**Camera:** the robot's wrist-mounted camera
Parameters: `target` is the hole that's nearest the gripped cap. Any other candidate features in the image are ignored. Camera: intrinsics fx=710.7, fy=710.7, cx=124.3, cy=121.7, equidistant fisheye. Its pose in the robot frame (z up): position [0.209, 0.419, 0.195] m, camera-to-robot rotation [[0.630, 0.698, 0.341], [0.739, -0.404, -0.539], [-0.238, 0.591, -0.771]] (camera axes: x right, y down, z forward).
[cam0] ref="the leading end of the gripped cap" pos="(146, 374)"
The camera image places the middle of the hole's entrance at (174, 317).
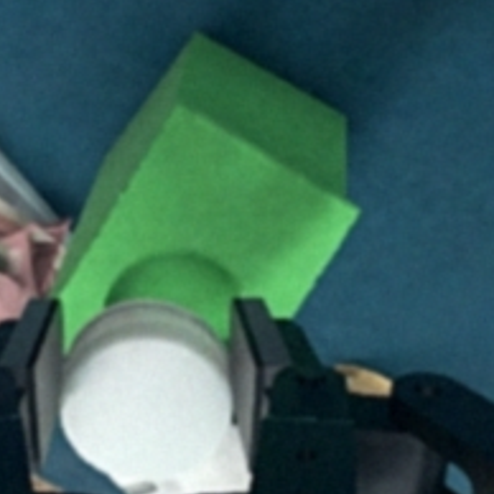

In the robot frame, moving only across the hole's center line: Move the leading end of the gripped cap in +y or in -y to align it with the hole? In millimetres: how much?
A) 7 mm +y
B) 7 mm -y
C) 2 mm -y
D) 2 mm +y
A

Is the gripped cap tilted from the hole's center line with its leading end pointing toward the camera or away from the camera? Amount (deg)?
0 degrees

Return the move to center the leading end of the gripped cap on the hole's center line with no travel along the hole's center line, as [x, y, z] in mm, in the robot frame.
[3.3, 6.7, -2.7]

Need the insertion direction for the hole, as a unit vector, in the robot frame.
[0.29, -0.47, -0.83]

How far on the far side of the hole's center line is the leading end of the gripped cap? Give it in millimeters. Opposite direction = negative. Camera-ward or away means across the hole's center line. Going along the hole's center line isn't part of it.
+1

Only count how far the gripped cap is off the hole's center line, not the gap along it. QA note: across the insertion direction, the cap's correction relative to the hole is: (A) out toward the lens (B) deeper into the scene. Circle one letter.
A

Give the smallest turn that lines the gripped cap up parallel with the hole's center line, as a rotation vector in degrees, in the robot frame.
[0, 0, 0]

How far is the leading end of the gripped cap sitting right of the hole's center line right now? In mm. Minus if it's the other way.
-8

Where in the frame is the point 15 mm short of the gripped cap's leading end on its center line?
(146, 405)

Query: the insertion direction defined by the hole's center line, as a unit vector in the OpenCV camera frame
[0.03, -0.10, 0.99]

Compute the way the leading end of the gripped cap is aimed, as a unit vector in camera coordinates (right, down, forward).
[0.03, -0.09, 1.00]

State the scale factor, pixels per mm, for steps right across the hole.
3.7

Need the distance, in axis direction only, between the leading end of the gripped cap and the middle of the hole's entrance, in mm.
31 mm

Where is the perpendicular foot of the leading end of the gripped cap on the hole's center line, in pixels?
(180, 367)

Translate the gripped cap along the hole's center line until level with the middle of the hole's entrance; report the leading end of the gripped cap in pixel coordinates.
(146, 324)
